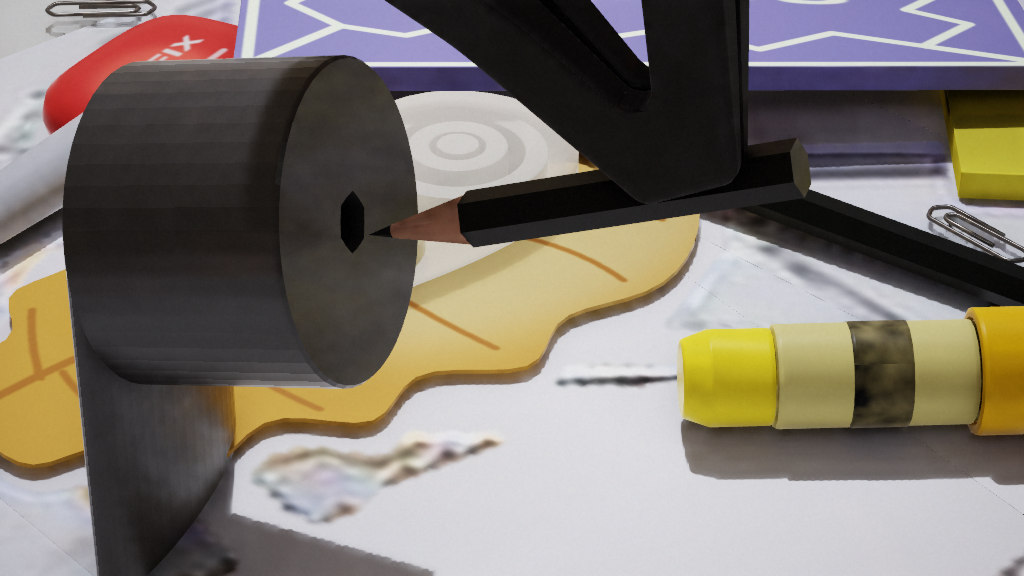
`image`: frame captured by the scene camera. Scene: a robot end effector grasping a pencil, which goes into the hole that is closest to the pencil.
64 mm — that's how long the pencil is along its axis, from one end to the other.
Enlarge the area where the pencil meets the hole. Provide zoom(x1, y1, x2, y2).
zoom(280, 100, 600, 420)
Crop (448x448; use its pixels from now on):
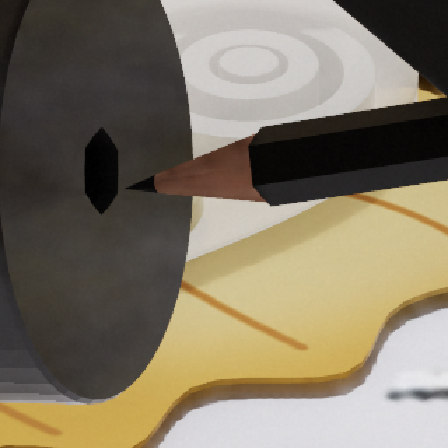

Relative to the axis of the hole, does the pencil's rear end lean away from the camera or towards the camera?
towards

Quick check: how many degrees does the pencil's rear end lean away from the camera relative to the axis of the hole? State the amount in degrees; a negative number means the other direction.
-4

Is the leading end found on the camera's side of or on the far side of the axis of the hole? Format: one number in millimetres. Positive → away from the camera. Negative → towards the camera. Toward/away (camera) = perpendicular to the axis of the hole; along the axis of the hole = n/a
-0.5

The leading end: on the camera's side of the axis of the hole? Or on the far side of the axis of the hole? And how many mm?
camera's side, 0.5 mm

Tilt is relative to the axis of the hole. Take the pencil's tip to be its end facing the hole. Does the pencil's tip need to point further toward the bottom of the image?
No
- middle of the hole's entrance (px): (101, 171)
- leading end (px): (123, 188)
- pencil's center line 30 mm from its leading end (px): (394, 146)
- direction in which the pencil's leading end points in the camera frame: [-0.90, 0.13, 0.43]
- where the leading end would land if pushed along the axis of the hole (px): (99, 188)
